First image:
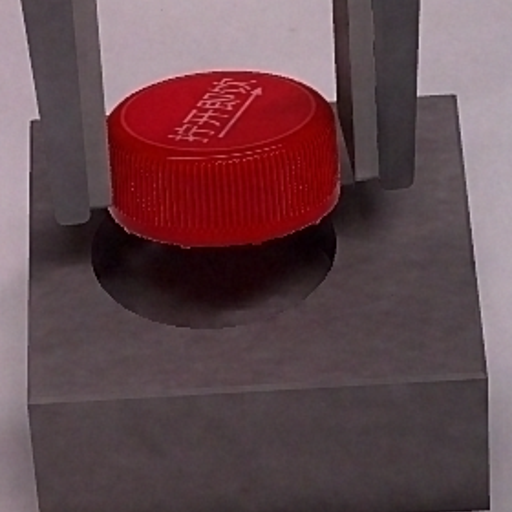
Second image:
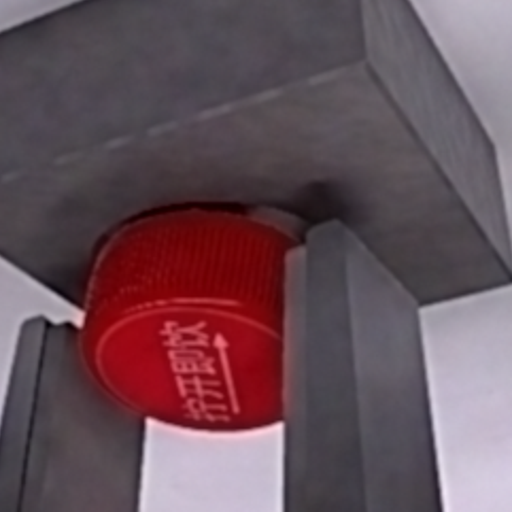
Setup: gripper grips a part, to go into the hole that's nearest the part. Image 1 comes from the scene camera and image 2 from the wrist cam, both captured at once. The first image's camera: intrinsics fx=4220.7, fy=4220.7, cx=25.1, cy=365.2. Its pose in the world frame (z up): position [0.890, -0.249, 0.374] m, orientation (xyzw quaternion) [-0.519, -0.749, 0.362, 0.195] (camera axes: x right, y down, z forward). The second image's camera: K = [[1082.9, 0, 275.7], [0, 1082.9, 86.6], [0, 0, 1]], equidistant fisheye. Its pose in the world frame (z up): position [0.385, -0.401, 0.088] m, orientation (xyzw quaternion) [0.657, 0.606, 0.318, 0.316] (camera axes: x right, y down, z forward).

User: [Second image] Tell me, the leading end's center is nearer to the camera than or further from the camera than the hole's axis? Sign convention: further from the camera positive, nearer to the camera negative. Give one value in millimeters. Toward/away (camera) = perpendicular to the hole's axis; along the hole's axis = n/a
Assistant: -3
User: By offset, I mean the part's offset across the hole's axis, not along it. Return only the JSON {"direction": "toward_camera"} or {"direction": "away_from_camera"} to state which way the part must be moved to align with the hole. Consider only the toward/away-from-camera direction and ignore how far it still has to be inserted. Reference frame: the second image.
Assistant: {"direction": "away_from_camera"}
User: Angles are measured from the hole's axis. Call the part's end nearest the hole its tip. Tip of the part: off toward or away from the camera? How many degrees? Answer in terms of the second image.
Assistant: Away, 13°
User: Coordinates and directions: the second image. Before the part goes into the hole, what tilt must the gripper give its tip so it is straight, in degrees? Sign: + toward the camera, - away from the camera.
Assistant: +13°
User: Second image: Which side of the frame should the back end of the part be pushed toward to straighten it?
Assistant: Right
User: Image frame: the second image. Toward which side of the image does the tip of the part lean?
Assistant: Right
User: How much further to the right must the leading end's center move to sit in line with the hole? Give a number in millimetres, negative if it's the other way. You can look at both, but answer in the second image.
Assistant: 0
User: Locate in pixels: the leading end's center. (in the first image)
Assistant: (223, 200)
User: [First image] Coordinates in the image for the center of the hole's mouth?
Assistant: (213, 247)
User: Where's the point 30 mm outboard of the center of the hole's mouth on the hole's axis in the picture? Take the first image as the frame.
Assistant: (200, 63)
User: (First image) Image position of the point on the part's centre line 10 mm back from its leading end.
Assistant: (219, 128)
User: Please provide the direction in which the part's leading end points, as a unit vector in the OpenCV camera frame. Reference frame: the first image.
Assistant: [0.08, 0.89, 0.45]
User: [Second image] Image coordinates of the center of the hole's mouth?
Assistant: (213, 264)
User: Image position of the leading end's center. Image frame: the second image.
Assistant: (214, 290)
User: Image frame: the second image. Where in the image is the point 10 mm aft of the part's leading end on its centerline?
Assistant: (204, 356)
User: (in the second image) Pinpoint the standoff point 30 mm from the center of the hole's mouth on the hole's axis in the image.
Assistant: (215, 490)
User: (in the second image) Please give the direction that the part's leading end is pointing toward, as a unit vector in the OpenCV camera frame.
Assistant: [0.08, -0.64, 0.76]
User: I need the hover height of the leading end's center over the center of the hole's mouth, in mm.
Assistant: 5
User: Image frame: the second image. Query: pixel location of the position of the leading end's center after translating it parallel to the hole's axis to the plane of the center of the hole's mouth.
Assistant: (214, 252)
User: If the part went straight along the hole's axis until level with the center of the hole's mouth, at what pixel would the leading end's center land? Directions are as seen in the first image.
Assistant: (225, 232)
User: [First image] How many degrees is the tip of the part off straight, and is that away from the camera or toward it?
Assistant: 15°, toward the camera
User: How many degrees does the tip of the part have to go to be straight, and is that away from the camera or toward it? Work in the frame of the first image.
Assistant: 15°, away from the camera
